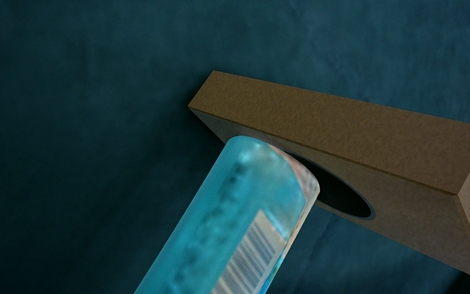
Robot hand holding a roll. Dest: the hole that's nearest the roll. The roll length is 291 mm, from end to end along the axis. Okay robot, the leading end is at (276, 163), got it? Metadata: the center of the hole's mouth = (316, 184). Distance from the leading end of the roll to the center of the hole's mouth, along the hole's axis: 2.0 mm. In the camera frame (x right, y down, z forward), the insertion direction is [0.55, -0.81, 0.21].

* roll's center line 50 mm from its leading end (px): (216, 265)
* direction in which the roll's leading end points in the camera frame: [0.51, -0.82, 0.25]
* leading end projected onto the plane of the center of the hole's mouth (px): (278, 159)
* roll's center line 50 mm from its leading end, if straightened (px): (211, 262)
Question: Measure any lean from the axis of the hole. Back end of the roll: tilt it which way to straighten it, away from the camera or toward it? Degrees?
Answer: Away from the camera, 2.1°
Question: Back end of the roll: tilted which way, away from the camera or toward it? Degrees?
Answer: Toward the camera, 2.1°
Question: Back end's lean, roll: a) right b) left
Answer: a
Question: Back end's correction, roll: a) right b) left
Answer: b
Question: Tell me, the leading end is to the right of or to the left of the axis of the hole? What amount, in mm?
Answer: left, 19.6 mm
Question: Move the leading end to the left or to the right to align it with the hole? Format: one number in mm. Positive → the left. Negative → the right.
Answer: -19.6
